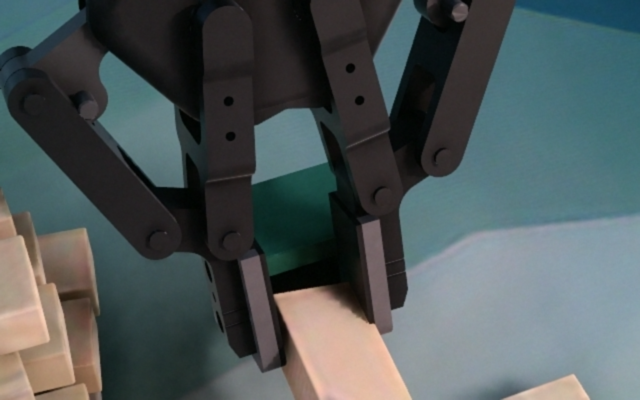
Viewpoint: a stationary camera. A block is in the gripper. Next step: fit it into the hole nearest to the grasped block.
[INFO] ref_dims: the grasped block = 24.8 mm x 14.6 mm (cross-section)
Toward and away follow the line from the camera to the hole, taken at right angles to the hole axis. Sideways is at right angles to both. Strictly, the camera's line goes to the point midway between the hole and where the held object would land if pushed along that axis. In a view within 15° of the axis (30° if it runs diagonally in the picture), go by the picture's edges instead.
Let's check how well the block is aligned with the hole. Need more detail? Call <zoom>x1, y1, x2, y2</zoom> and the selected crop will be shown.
<zoom>210, 190, 420, 400</zoom>
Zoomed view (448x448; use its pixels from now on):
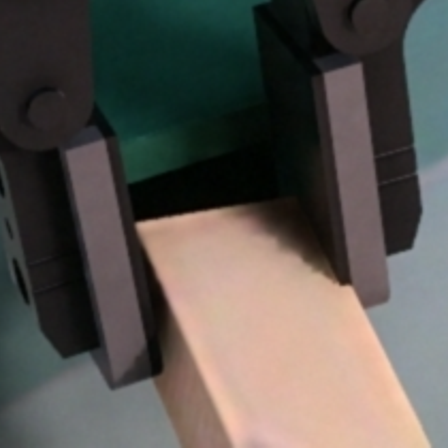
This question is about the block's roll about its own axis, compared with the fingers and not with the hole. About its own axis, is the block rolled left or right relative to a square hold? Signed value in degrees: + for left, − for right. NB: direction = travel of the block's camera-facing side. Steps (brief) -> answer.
Across its leading end, its midline runs from [121, 256] to [295, 226]
Square in the fingers, that would run from [120, 268] to [297, 213]
So it's rolled about 12° right
Answer: -12
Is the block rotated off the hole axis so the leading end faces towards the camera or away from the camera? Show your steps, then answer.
If it were straight, the block would be seen about 43° from end-on
It's seen about 56° from end-on
Its back end leans 56 - 43 = 13° away from the camera, so its leading end points towards the camera
Answer: Towards
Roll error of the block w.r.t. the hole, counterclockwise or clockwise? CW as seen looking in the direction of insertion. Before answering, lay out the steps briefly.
Across its leading end, its midline runs from [121, 256] to [295, 226]
Matched to the hole, that would run from [120, 269] to [297, 213]
So it's rolled about 13° clockwise
Answer: Clockwise
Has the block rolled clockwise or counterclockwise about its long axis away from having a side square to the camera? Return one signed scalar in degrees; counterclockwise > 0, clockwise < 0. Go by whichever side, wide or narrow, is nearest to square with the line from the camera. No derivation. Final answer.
-26
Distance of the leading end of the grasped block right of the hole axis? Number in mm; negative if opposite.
-3.6
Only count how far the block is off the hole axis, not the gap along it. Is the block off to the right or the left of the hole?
It's off to the left.
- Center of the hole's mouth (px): [218, 202]
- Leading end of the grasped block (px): [209, 241]
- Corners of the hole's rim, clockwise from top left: [119, 186], [302, 128], [312, 217], [134, 275]
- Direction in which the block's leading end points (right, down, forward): [-0.36, -0.71, 0.61]
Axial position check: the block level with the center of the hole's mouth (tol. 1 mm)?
No
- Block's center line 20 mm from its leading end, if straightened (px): [263, 334]
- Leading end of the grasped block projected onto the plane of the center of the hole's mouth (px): [193, 213]
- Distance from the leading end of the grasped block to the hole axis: 3.6 mm
